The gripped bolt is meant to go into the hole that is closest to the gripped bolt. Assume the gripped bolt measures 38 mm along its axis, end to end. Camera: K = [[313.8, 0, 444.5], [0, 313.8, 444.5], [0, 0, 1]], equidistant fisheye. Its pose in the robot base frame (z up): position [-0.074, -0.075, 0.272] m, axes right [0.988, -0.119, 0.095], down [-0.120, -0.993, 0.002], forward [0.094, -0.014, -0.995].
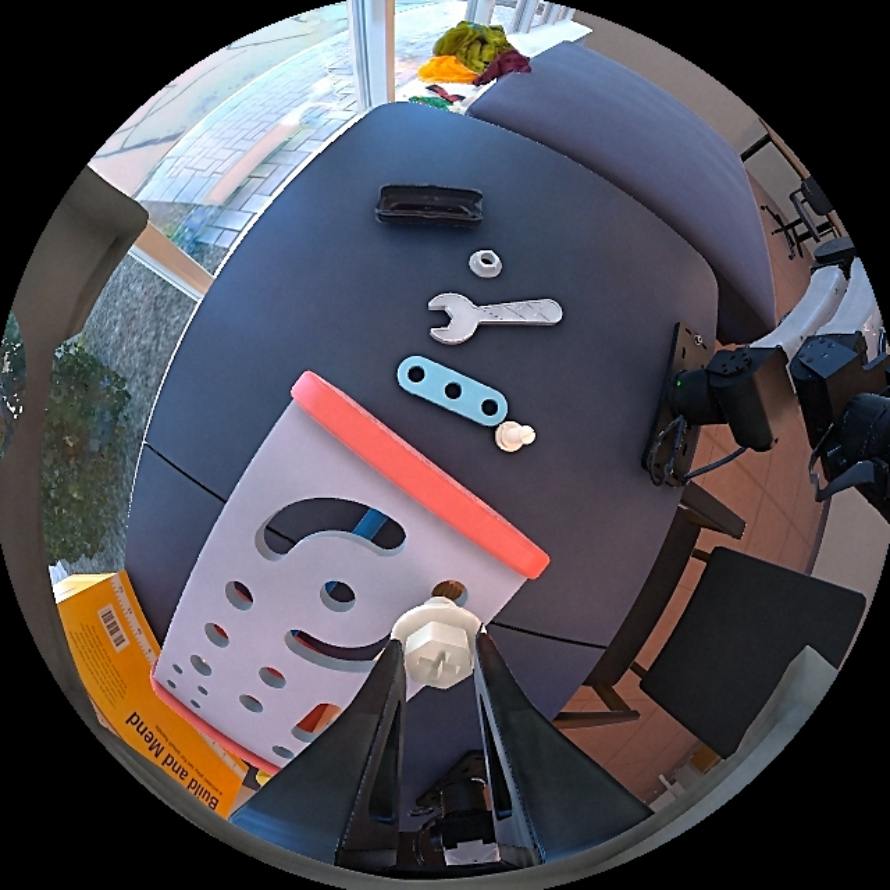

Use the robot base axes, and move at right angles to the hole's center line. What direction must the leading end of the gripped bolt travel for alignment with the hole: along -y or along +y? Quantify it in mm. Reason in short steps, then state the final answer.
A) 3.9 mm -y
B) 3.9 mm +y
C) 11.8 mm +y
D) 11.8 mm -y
Move right ≈ 5.3 mm, along [1.00, 0.05, 0.00]
Move farther from the camera ≈ -3.6 mm, along [0.05, -1.00, 0.00]
y: 5.3 × 0.05 + -3.6 × -1.0 = 3.9 mm
Final answer: B
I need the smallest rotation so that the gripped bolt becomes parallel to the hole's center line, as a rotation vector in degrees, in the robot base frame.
[0, 5, 0]
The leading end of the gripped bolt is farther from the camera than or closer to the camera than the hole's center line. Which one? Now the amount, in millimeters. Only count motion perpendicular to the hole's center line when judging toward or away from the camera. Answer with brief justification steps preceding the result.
Leading end at (438, 608), hole at (449, 596)
Gap along the axis ≈ 1.9 mm
Pushed straight in, it lands at (438, 606)
Its miss has a component of 7.3 px farther from the camera
Scale that way ≈ 2.02 px/mm
Offset = 7.3 / 2.02 = 3.6 mm
Final answer: farther, 3.6 mm
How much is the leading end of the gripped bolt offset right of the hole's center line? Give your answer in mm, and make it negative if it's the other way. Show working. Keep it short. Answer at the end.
Leading end at (438, 608), hole at (449, 596)
Gap along the axis ≈ 1.9 mm
Pushed straight in, it lands at (438, 606)
Its miss has a component of 12.8 px left
Scale that way ≈ 2.4 px/mm
Offset = 12.8 / 2.4 = 5.3 mm
Final answer: -5.3
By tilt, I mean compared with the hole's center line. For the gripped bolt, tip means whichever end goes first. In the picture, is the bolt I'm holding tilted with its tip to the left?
No
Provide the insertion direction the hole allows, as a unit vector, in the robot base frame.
[0.00, 0.00, -1.00]
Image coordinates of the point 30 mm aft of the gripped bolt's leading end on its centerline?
(437, 651)
